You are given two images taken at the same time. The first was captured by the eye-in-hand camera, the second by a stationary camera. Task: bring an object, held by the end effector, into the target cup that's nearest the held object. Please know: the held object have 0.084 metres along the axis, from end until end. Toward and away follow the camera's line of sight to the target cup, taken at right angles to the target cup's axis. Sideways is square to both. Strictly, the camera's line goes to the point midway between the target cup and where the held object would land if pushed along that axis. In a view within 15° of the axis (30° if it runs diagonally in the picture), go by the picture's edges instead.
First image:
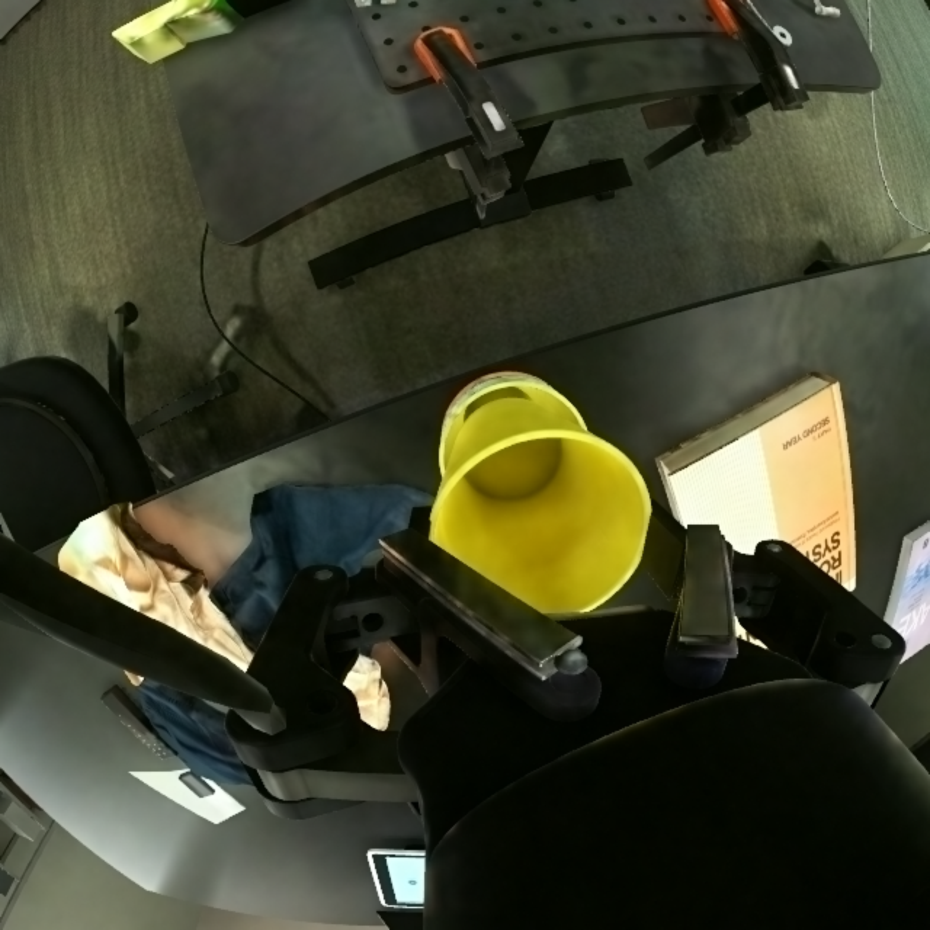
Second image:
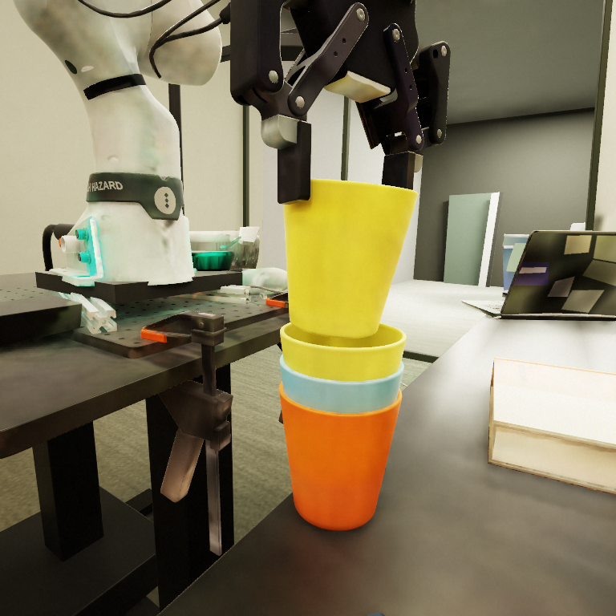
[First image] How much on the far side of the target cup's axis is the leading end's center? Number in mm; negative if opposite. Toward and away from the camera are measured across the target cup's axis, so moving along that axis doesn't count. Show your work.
The first image: leading end at [509, 451], target cup at [516, 458]
The second image: leading end at [333, 325], target cup at [342, 330]
Let g be the gap along the axis, d the offset away from the first image's camera, and s the offset to the right in the first image
s ≈ -1.8 mm
In the first image it looks -4.6 mm out along the axis: 0.33 g + 0.94 d + 0.01 s = -4.6
In the second image it looks 3.1 mm out along the axis: 0.97 g - 0.1 d + 0.22 s = 3.1
Solving: g = 3.0 mm, d = -5.9 mm
Answer: -5.9
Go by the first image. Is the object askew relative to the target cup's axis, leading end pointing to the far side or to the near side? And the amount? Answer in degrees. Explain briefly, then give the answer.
Leading end at [509, 451]
50 mm back along its center line: [526, 496]
If it were straight, that would be at [523, 487]
The difference has a component of 9.2 px to the far side
At about 2.3 px/mm, that's 9.2 / 2.3 = 4.0 mm
Its back end leans asin(4.0 / 50) = 5° that way, so its leading end points to the near side
Answer: 5° to the near side
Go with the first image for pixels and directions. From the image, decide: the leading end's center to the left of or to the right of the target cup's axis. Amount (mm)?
1.8 mm left
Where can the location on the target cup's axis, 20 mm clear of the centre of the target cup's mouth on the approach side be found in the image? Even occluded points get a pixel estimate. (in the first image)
[521, 471]
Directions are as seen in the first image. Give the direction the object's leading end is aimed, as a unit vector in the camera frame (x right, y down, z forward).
[-0.05, -0.39, 0.92]
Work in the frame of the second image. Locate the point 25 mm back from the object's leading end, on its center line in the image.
[337, 286]
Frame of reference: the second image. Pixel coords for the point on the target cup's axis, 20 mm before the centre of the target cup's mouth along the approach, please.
[343, 299]
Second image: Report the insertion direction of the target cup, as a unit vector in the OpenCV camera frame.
[-0.03, 0.98, 0.19]
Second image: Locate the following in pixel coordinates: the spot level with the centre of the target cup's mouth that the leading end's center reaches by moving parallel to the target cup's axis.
[332, 330]
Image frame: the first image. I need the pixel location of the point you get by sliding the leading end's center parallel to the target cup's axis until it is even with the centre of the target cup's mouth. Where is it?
[509, 449]
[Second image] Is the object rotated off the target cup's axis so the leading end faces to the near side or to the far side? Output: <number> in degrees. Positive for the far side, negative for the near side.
+2
